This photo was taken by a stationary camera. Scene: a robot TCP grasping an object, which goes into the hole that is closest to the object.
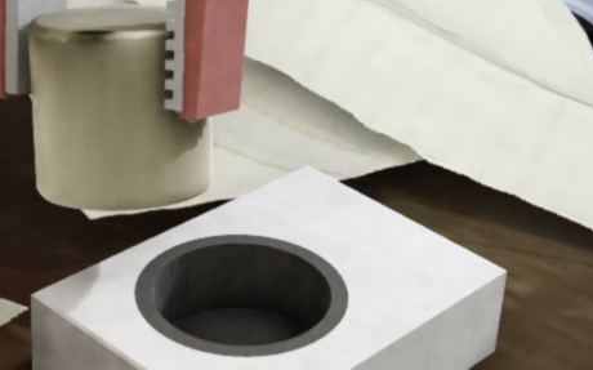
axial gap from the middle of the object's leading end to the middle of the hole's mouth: 16.0 mm
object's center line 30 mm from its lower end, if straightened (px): [127, 64]

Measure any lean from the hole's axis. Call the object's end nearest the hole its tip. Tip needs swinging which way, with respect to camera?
Away from the camera.

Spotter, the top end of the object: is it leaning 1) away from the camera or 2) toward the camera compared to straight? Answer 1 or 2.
1
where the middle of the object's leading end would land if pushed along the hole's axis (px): [125, 248]
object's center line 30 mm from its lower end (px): [120, 53]
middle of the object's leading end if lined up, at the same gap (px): [246, 229]
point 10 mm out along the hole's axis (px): [244, 253]
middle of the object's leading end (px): [126, 187]

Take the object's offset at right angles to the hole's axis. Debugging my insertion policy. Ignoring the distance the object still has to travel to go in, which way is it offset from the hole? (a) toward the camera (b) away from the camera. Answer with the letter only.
b

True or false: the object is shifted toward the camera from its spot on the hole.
False
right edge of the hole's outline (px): [331, 293]

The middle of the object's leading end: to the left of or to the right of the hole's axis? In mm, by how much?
left, 25.9 mm

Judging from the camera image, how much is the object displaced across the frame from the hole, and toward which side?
25.9 mm toward the left

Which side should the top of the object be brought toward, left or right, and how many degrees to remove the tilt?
Right, 4°

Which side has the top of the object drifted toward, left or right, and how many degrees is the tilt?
Left, 4°
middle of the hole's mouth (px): [242, 291]
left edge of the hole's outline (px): [152, 290]
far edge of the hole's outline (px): [241, 243]
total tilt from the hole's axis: 15 degrees
